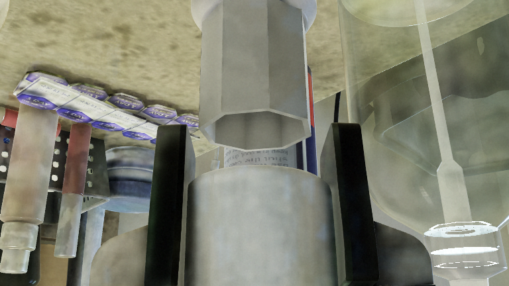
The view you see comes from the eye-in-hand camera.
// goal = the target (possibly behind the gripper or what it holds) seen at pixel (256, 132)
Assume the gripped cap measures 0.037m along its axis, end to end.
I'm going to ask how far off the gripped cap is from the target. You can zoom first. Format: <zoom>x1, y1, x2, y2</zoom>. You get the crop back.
<zoom>150, 16, 420, 286</zoom>
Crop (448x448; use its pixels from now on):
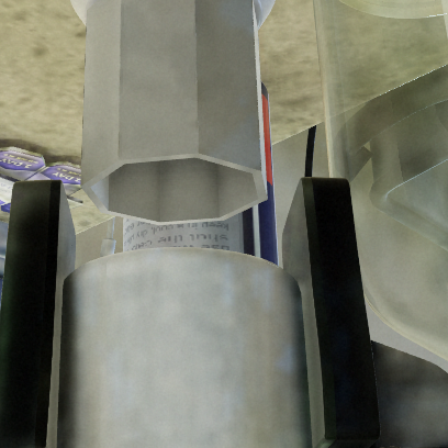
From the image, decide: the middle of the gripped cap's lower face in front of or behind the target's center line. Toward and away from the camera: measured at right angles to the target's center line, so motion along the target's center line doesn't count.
In front
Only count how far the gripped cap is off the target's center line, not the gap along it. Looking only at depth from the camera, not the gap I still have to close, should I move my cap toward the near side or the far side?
Toward the far side.
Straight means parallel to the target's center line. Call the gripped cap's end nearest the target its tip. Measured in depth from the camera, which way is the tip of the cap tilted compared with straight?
Away from the camera
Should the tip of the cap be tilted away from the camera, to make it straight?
No
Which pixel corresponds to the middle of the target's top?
(176, 193)
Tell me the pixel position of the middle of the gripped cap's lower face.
(179, 285)
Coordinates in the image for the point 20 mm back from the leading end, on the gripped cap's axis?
(180, 422)
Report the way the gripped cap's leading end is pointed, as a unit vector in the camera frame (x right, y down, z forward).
[0.00, -0.91, 0.42]
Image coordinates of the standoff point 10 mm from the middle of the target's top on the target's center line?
(176, 253)
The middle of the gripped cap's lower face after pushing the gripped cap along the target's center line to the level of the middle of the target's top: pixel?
(178, 187)
